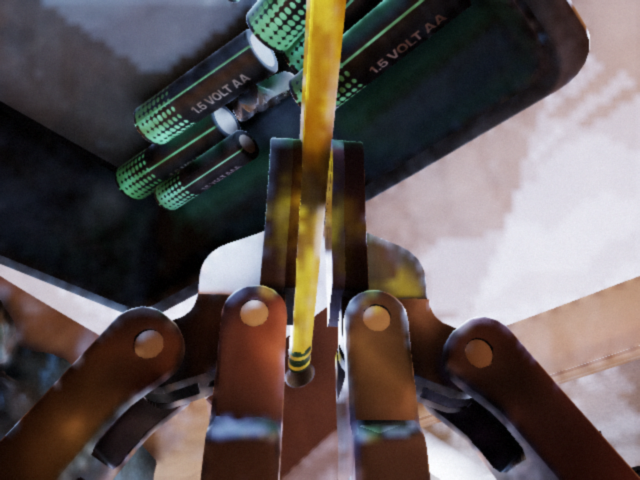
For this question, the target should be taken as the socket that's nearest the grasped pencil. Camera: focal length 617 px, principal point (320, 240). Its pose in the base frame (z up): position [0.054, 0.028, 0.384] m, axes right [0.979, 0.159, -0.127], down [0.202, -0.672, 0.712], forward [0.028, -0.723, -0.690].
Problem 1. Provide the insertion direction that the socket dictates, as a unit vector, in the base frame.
[0.10, -0.99, 0.00]
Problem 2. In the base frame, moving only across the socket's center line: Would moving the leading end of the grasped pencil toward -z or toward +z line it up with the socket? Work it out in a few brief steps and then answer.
Move to the right ≈ 0.2 mm, along [0.99, 0.10, -0.10]
Move further from the camera ≈ 1.9 mm, along [-0.10, -0.01, -1.00]
z: 0.2 × -0.1 + 1.9 × -1.0 = -1.9 mm
So: -z
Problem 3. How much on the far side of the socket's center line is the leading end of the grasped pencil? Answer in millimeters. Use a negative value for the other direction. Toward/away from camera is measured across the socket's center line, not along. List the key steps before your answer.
Leading end at (299, 365), socket at (299, 374)
Gap along the axis ≈ 8.7 mm
Pushed straight in, it lands at (299, 379)
Its miss has a component of 4.6 px nearer to the camera
Scale that way ≈ 2.46 px/mm
Offset = 4.6 / 2.46 = 1.9 mm
So: -1.9
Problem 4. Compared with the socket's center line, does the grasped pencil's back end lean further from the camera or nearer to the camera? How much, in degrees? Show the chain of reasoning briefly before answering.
If it were straight, the grasped pencil would be seen about 32° from end-on
It's seen about 30° from end-on
Its back end leans 32 - 30 = 2° nearer to the camera, so its leading end points further from the camera
So: nearer, 2 deg
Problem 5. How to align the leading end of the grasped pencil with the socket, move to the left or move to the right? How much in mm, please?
right, 0.2 mm
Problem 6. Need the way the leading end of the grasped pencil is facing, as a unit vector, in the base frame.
[0.09, -0.99, -0.04]
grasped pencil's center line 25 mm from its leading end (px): (302, 326)
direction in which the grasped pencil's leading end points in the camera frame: [-0.06, 0.66, 0.75]
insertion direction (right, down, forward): [-0.06, 0.69, 0.72]
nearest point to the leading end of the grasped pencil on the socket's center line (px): (300, 361)
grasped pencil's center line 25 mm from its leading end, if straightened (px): (302, 323)
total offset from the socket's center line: 1.9 mm
